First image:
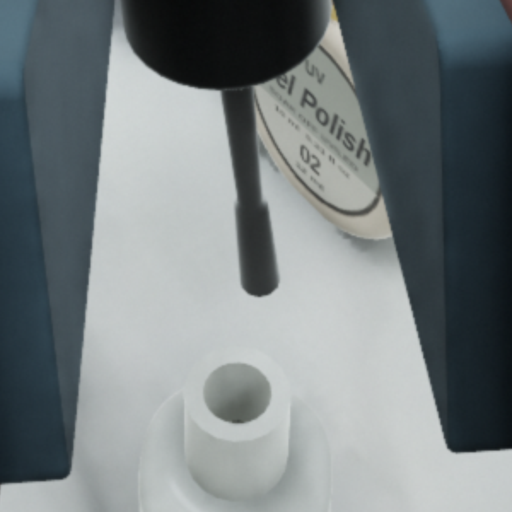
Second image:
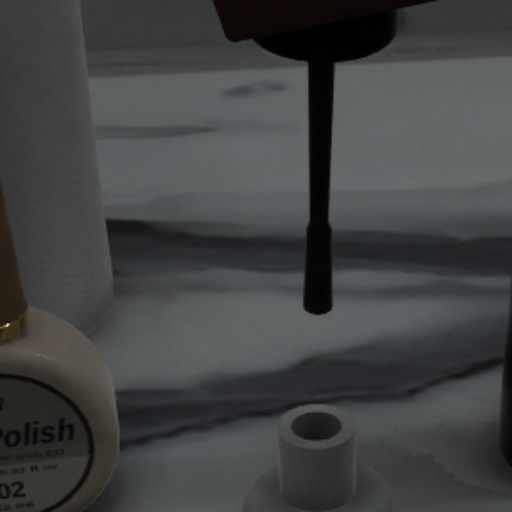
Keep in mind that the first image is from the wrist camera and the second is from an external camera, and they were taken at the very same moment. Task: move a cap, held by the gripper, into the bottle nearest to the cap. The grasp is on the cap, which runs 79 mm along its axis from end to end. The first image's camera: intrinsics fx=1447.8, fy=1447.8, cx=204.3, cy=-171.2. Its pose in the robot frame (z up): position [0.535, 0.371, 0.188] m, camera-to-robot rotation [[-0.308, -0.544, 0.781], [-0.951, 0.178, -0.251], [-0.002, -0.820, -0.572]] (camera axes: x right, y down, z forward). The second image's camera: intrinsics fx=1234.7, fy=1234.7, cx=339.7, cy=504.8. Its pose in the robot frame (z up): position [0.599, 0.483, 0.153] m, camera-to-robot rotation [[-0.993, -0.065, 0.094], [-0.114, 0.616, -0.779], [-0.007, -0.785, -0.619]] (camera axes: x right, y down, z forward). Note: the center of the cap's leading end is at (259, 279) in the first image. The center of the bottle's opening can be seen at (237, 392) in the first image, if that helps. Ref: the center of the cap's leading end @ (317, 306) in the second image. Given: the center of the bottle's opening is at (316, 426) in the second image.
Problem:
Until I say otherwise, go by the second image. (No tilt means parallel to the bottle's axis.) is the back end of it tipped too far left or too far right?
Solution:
right
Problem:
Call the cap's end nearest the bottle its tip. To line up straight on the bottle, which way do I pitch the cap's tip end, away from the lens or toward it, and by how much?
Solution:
Toward the lens, 7°
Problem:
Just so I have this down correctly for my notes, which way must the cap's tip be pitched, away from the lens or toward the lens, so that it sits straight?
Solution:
Toward
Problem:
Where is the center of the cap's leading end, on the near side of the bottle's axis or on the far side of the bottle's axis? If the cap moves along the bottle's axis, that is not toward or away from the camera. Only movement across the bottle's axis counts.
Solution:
Far side
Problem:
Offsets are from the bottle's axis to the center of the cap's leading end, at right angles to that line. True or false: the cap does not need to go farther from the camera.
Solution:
True
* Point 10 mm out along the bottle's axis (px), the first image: (238, 333)
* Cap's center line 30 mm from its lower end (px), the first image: (235, 75)
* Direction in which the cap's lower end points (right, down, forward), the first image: [0.09, 0.77, 0.63]
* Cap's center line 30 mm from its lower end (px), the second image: (320, 93)
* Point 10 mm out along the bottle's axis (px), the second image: (314, 365)
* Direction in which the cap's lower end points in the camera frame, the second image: [-0.02, 0.71, 0.71]
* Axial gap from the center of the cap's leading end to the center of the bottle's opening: 18 mm
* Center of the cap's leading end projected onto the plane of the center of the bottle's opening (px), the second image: (320, 418)
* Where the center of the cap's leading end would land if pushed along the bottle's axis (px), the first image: (256, 389)
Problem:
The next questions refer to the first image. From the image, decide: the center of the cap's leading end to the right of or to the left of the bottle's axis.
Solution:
Right
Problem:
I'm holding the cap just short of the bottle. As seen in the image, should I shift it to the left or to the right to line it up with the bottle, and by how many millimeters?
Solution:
To the left, 2 mm
